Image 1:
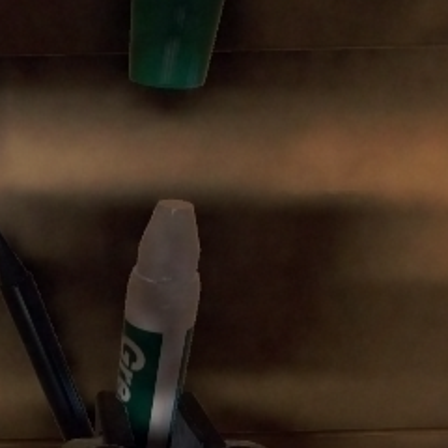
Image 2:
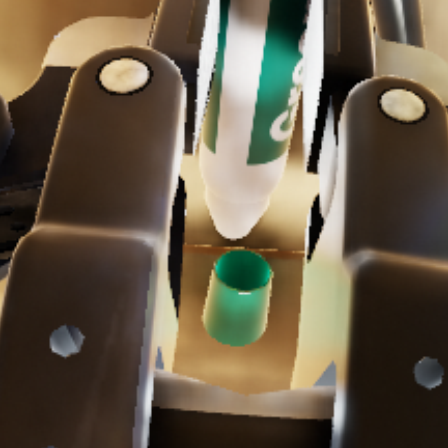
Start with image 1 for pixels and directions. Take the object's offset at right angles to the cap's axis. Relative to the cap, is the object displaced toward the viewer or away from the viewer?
Toward the viewer

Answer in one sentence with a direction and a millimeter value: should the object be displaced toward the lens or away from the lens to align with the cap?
It should be displaced 7 mm away from the lens.

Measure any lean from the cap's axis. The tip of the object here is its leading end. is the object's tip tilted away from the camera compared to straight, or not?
yes

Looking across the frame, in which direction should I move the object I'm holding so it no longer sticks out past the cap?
To the left.
